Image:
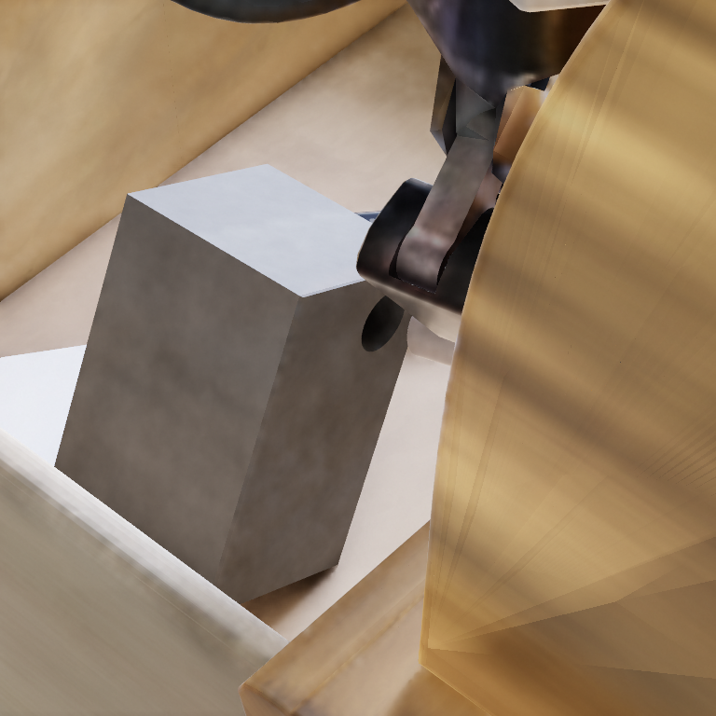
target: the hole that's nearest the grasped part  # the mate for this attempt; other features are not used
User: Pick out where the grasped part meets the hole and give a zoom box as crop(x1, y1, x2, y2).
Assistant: crop(290, 210, 480, 400)
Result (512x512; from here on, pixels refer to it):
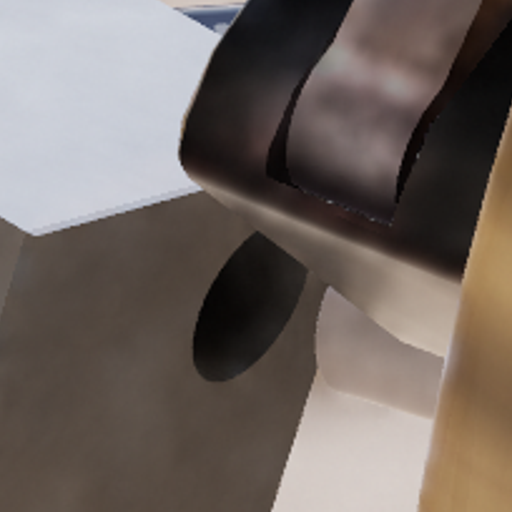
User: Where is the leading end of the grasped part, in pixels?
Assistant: (345, 310)
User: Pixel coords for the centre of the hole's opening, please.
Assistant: (251, 300)
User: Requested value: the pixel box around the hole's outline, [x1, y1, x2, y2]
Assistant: [192, 219, 310, 381]
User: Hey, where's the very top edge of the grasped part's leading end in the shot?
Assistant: (372, 237)
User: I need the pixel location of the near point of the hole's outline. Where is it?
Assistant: (214, 279)
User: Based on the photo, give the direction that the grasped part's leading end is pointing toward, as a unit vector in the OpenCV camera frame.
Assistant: [-0.83, -0.26, 0.50]
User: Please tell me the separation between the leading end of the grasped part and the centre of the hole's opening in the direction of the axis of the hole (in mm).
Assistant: 11
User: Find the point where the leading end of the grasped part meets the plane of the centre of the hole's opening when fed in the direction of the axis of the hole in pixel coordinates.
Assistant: (247, 254)
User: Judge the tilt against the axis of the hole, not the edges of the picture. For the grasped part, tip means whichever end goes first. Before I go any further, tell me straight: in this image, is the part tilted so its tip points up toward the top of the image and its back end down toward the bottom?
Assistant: No
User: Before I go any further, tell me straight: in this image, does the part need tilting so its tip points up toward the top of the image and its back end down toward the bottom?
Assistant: Yes
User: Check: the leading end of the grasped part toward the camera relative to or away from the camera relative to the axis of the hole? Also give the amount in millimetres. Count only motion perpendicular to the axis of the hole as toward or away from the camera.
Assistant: 5 mm toward
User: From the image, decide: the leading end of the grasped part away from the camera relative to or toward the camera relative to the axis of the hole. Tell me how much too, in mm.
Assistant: 5 mm toward
